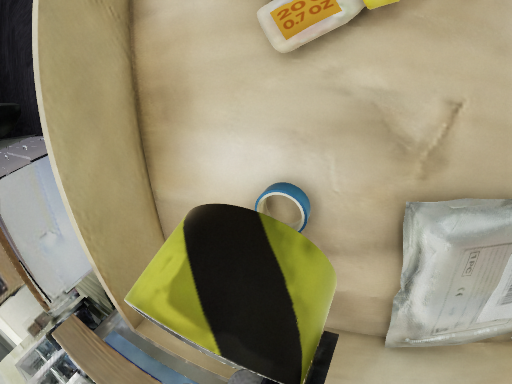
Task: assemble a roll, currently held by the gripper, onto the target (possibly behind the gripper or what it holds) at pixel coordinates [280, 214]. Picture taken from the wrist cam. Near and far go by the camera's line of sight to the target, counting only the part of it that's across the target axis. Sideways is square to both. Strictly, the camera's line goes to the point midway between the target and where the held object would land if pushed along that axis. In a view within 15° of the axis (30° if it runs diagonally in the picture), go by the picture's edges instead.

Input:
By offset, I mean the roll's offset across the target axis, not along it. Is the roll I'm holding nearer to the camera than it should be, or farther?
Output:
It's farther than it should be.

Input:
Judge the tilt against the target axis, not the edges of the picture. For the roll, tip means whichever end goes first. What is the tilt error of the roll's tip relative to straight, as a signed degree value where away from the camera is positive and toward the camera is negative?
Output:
-16°

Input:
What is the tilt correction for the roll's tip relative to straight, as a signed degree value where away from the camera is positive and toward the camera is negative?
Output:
+16°
